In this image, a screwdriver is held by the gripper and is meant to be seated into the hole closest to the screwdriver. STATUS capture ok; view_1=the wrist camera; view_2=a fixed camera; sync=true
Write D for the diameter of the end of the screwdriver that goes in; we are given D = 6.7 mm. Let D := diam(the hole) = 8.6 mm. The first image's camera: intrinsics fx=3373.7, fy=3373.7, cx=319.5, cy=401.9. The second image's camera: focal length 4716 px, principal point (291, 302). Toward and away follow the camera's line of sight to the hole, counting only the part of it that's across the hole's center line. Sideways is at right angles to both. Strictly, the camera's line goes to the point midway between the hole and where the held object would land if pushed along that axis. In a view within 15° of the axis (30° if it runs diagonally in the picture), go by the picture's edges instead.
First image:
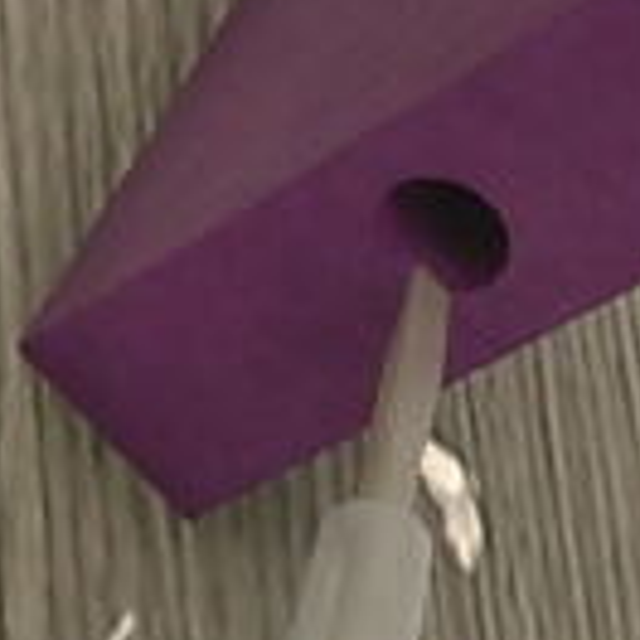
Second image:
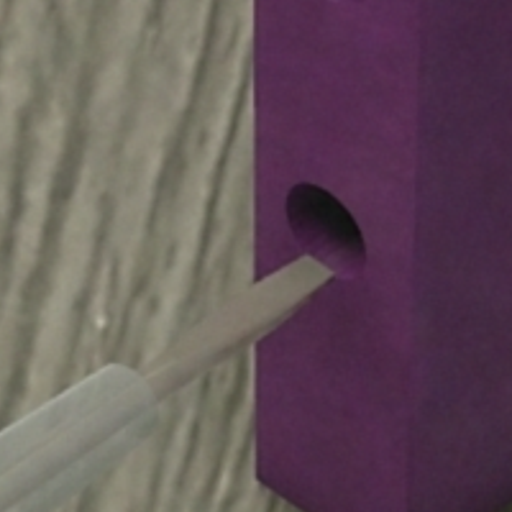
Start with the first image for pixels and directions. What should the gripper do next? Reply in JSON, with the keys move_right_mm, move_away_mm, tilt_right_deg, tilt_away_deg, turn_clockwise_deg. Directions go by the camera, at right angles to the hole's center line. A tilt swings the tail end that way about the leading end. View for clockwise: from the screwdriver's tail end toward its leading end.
{"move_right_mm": -0.8, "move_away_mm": -1.8, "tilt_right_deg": -9, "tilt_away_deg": 5, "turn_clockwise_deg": 0}
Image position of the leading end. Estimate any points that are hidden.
(432, 282)
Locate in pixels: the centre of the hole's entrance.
(441, 235)
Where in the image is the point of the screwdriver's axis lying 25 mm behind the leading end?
(371, 560)
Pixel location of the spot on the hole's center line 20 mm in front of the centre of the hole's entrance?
(334, 447)
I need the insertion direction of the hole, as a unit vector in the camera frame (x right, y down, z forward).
[0.33, -0.63, 0.71]
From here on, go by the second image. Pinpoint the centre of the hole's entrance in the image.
(325, 231)
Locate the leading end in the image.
(320, 266)
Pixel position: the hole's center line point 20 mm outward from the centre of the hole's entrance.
(141, 362)
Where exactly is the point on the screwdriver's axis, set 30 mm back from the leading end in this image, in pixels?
(70, 441)
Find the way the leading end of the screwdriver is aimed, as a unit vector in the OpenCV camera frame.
[0.61, -0.43, 0.67]
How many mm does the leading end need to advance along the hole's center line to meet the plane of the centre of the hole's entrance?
2.1 mm
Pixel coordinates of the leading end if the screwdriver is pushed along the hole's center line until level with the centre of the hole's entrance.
(339, 252)
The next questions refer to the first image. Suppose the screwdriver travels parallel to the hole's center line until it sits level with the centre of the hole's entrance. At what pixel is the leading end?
(443, 261)
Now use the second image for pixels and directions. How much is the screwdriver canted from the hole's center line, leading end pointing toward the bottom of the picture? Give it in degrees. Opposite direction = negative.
0
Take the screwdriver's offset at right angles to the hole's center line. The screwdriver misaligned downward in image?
Yes
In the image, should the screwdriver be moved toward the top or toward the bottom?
Top
